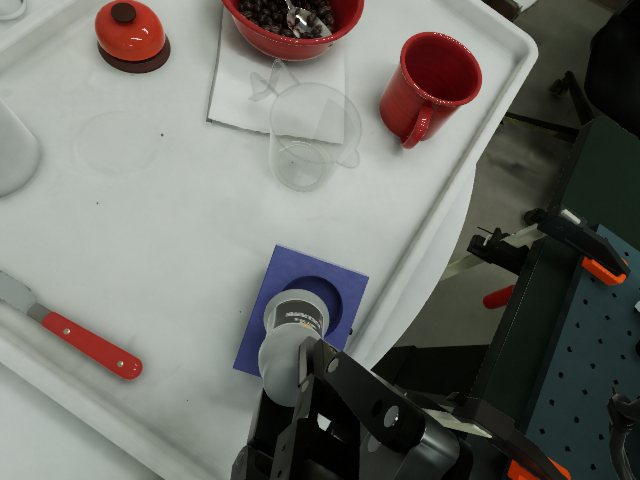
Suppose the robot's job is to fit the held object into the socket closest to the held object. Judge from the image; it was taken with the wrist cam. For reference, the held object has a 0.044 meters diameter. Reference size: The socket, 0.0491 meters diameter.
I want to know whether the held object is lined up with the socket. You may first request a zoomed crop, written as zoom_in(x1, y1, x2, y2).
zoom_in(210, 230, 370, 390)
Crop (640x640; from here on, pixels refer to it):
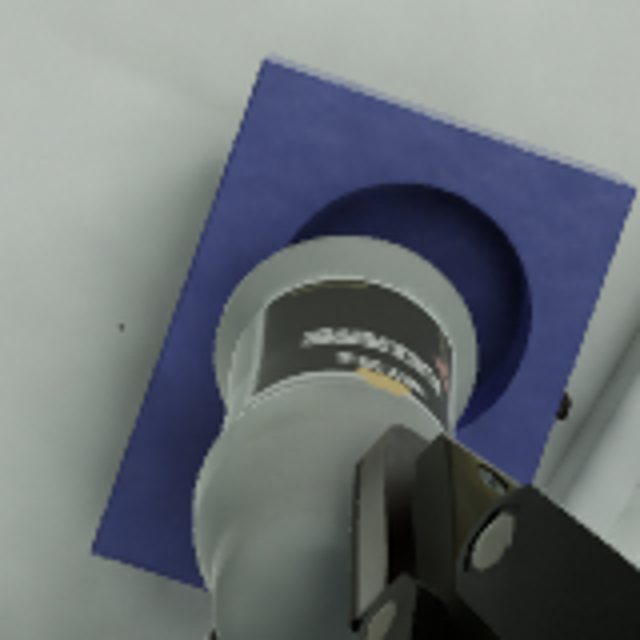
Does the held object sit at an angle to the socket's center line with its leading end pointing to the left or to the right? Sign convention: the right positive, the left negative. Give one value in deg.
+2
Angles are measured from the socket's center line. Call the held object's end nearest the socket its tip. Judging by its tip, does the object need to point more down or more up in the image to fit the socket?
down
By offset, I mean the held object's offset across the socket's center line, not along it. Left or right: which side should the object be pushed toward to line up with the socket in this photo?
right
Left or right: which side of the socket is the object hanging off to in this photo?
left
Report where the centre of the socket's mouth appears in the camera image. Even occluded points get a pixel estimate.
[400, 314]
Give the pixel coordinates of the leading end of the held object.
[346, 352]
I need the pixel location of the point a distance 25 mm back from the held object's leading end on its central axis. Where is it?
[339, 431]
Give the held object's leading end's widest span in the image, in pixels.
260
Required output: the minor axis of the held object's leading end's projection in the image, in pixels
232
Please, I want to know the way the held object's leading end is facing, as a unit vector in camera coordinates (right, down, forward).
[-0.02, -0.29, 0.96]
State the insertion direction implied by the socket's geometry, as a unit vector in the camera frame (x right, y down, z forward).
[-0.05, -0.04, 1.00]
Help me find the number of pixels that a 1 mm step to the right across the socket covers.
5.4
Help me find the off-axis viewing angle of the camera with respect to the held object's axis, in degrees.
28
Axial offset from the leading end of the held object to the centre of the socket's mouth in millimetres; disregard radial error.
Unclear when looking along the axis: roughly 19 to 48 mm. A side view would settle it.
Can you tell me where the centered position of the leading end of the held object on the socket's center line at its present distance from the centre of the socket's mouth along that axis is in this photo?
[404, 346]
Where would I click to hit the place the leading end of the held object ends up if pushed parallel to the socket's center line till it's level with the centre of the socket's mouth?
[347, 319]
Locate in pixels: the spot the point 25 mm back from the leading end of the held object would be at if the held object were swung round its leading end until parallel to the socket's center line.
[345, 393]
